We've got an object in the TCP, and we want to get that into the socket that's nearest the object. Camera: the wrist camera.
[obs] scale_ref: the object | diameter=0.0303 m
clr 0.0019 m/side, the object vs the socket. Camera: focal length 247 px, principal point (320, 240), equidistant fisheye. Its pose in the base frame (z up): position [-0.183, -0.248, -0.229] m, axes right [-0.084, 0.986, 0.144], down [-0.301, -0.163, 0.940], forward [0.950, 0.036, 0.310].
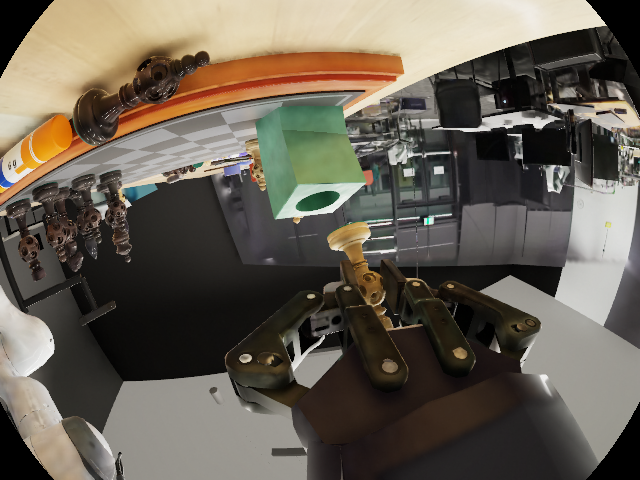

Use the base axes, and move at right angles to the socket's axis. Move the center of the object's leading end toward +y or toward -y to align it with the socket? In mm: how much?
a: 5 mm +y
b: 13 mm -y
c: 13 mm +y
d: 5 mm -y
b
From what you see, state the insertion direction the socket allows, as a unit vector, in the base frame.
[0.51, -0.12, -0.85]
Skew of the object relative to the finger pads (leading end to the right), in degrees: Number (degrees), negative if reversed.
-15.4
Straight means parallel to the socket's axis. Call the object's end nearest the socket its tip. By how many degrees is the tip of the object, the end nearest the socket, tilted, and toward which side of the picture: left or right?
1.6° to the left
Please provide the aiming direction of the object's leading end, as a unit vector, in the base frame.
[0.55, -0.14, -0.82]
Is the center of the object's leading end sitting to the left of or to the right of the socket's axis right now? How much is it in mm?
right, 14 mm
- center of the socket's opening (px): (317, 201)
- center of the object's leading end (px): (346, 229)
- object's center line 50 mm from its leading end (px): (370, 298)
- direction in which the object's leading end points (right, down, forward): [-0.30, -0.92, 0.26]
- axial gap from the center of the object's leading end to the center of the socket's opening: 27 mm
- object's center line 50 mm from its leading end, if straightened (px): (368, 298)
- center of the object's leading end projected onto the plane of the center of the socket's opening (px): (335, 195)
